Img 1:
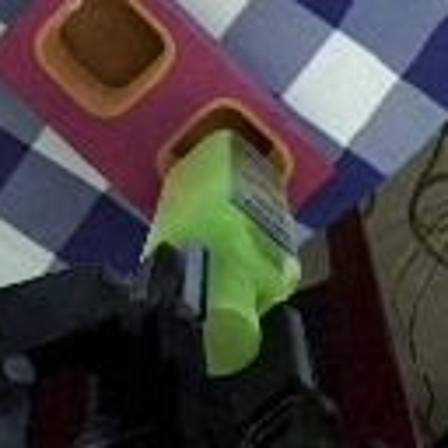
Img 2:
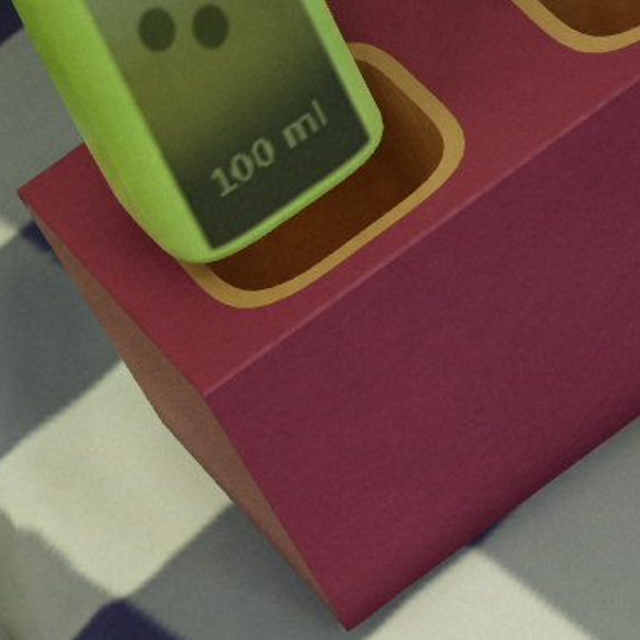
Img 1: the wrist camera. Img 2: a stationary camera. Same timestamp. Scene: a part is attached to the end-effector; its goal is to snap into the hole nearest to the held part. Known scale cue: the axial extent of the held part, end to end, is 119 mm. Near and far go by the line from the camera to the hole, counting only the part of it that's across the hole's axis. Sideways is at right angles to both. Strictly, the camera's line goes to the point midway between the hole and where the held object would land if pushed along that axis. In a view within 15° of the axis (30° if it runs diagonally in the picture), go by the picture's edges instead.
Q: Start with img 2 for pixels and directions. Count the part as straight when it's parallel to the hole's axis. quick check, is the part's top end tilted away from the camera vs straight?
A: yes
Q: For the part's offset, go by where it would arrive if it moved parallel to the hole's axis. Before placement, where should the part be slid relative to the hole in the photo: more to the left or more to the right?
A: It should be slid more to the right.
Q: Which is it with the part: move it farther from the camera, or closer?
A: Move it closer to the camera, 5 mm.
